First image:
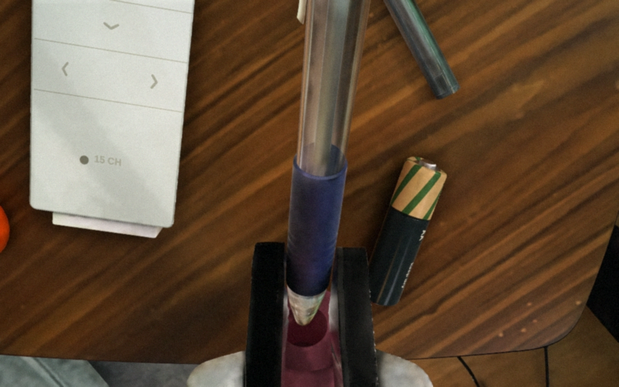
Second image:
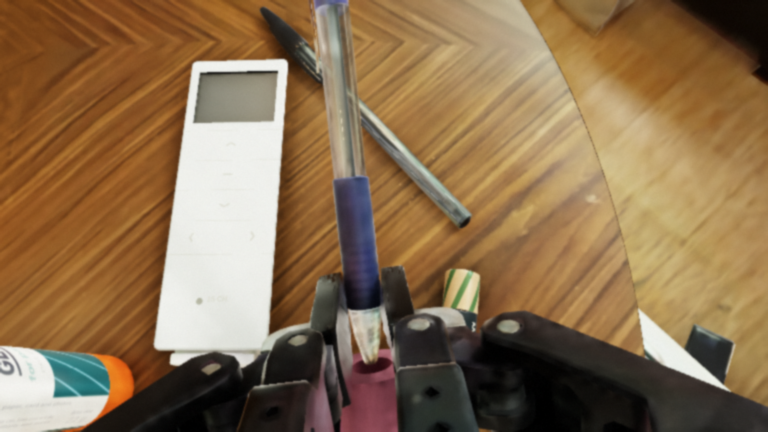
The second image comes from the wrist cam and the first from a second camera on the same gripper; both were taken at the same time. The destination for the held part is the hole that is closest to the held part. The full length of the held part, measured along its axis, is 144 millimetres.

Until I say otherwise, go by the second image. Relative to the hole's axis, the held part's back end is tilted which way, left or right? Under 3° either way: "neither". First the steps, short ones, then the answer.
Leading end at (370, 362)
50 mm back along its center line: (353, 203)
If it were straight, that would be at (349, 202)
The difference has a component of 3.6 px right
At about 3.37 px/mm, that's 3.6 / 3.37 = 1.1 mm
Its back end leans asin(1.1 / 50) = 1° that way, so its leading end points left
So: neither
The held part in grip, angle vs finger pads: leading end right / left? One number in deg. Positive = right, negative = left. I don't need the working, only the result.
-2
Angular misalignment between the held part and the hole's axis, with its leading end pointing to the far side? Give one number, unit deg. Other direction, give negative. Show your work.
If it were straight, the held part would be seen about 70° from end-on
It's seen about 65° from end-on
Its back end leans 70 - 65 = 5° to the near side, so its leading end points to the far side
So: +5
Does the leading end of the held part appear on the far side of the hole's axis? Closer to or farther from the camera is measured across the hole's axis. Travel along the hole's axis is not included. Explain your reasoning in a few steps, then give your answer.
The second image: leading end at (370, 362), hole at (371, 365)
The first image: leading end at (303, 319), hole at (304, 325)
Let g be the gap along the axis, d the offset away from the second image's camera, and s the offset to the right in the second image
s ≈ -0.2 mm
In the second image it looks 0.8 mm out along the axis: 0.94 g + 0.35 d = 0.8
In the first image it looks 1.5 mm out along the axis: 0.59 g + 0.8 d + 0.08 s = 1.5
Solving: g = 0.2 mm, d = 1.7 mm
So: yes
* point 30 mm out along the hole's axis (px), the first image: (308, 246)
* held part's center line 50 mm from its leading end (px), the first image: (317, 186)
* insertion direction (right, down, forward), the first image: [-0.04, 0.75, 0.66]
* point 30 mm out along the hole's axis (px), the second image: (358, 269)
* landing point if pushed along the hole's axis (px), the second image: (371, 363)
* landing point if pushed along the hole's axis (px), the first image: (303, 320)
